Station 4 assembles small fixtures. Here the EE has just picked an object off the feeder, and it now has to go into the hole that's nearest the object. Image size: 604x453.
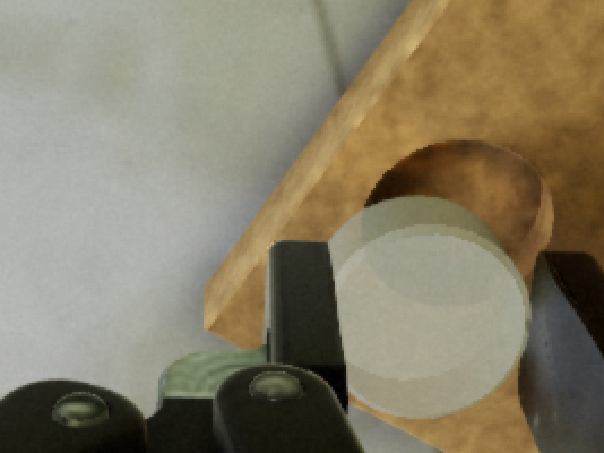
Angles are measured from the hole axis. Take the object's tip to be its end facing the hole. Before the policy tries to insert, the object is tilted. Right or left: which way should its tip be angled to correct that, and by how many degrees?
Right, 4 degrees
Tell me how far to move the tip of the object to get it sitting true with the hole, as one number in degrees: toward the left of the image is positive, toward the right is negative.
-4°
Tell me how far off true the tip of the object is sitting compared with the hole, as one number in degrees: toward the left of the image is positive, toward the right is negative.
4°
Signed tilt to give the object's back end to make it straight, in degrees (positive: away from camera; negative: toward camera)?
+10°
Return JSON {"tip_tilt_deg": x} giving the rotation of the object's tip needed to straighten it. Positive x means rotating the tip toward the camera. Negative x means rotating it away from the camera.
{"tip_tilt_deg": 10}
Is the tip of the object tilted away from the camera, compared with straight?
Yes
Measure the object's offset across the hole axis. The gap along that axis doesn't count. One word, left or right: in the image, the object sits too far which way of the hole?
left
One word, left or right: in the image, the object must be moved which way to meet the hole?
right
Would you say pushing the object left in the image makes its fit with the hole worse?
Yes
